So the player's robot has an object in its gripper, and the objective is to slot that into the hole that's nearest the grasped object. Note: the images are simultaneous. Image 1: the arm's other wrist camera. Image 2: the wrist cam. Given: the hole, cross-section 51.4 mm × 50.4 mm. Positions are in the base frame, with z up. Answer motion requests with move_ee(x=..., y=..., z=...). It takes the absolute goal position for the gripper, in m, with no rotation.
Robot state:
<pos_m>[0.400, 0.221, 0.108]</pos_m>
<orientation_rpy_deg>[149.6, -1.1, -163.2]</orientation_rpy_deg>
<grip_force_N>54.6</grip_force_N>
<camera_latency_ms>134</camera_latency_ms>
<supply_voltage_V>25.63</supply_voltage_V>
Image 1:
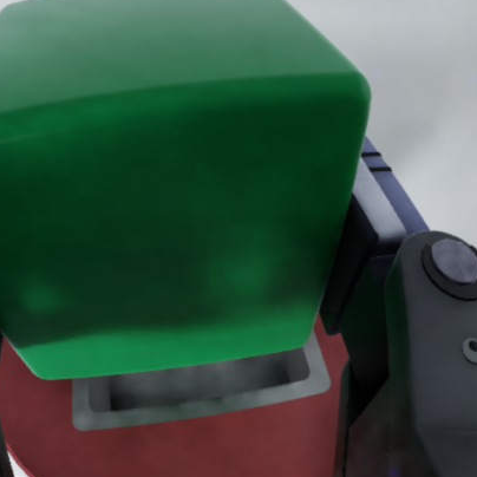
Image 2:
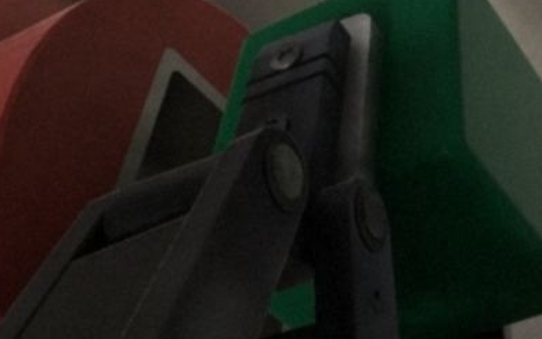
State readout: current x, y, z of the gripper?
[0.400, 0.221, 0.108]

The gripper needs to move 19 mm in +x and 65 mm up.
move_ee(x=0.419, y=0.221, z=0.173)
